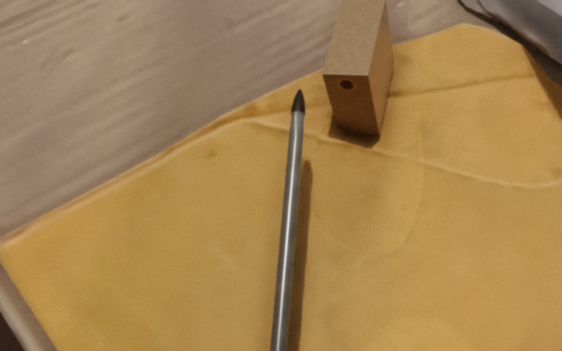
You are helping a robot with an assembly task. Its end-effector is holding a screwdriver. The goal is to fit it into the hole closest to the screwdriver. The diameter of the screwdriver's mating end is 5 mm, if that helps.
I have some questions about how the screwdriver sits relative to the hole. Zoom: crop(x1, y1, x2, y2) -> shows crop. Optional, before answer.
crop(280, 20, 430, 170)
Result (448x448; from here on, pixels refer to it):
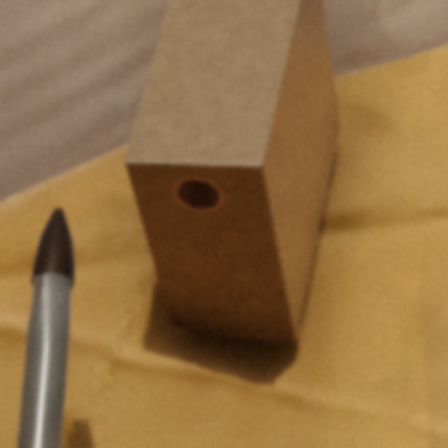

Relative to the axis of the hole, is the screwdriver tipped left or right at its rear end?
right

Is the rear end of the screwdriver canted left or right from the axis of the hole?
right

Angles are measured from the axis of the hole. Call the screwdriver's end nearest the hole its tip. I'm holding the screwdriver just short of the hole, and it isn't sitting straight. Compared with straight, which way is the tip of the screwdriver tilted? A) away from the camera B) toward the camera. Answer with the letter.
B

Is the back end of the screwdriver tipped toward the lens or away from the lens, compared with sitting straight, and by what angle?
Away from the lens, 4.3°

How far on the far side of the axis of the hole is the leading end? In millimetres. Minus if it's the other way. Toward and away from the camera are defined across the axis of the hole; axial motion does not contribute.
-6

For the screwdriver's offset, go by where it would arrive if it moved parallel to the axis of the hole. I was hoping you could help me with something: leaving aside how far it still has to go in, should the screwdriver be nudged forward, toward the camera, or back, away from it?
back

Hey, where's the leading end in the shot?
(58, 210)

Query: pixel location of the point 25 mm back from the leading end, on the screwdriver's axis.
(43, 396)

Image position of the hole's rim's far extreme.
(193, 208)

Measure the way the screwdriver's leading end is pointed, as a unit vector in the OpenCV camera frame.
[0.08, -0.91, 0.40]

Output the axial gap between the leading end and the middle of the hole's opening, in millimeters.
12 mm

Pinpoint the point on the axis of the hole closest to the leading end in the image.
(178, 271)

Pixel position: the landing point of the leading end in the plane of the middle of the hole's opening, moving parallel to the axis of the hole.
(81, 134)

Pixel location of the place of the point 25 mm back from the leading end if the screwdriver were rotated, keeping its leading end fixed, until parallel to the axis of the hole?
(8, 381)

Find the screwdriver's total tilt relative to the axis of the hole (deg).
10.8°
